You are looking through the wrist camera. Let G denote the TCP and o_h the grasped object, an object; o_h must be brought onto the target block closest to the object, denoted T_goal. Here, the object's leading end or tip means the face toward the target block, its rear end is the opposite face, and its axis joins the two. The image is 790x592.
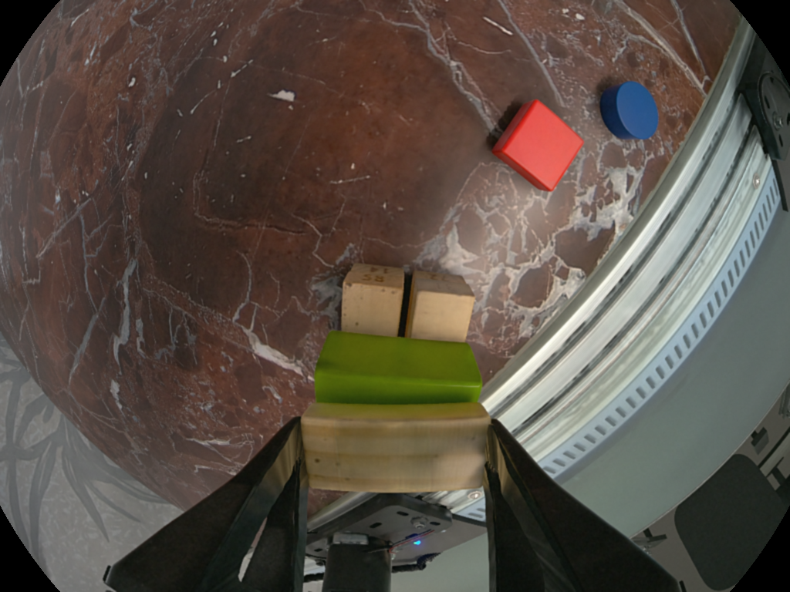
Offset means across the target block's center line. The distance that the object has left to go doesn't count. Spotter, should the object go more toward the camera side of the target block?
Yes
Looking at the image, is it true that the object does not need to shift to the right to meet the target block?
Yes
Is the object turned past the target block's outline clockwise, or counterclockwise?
counterclockwise
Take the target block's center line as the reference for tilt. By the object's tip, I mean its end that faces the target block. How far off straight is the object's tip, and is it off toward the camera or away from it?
21°, away from the camera
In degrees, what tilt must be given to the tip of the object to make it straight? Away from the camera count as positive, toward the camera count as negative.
-21°
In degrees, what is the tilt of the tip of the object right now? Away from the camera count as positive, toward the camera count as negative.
+21°
